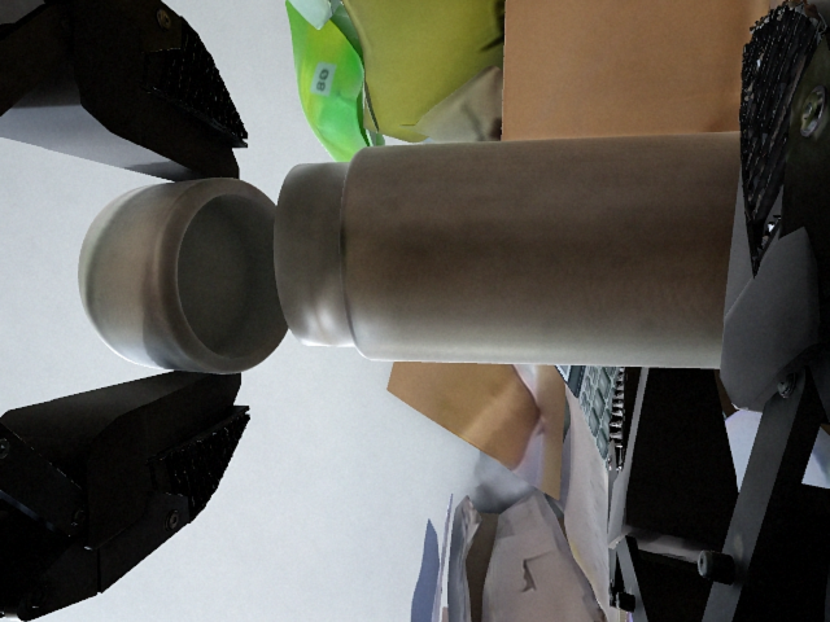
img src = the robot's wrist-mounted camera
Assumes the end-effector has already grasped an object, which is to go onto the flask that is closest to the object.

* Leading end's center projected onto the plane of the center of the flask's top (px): (314, 276)
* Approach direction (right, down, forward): [0.99, 0.00, -0.15]
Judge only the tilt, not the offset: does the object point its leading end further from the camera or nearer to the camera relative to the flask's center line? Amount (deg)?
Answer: Nearer, 14°
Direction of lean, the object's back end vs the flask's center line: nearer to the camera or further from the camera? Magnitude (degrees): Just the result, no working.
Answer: Further, 14°
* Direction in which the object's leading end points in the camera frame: [0.92, 0.03, -0.38]
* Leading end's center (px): (244, 276)
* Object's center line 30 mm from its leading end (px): (174, 276)
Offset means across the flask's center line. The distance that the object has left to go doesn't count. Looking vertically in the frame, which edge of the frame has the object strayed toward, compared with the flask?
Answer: The bottom edge
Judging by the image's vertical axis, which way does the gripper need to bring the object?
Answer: Up
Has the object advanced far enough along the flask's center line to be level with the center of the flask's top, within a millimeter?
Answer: No
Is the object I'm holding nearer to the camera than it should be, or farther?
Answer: It's farther than it should be.
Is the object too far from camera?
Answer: Yes
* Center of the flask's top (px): (309, 256)
